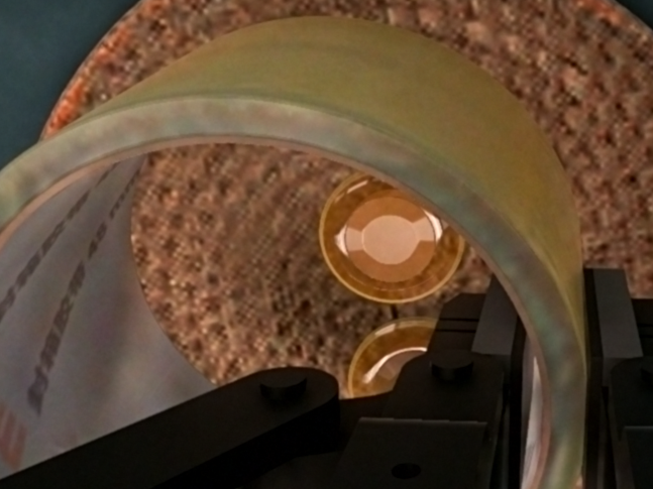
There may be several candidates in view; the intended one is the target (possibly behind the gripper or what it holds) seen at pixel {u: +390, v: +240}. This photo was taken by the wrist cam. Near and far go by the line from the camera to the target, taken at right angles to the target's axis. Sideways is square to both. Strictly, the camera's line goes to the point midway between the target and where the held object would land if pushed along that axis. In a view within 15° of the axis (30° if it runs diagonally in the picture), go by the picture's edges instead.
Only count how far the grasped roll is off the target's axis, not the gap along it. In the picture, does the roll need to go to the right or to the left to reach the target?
It needs to go to the right.
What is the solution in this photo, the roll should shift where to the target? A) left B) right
B
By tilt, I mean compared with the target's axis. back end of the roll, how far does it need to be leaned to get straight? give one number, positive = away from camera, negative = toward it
-5°
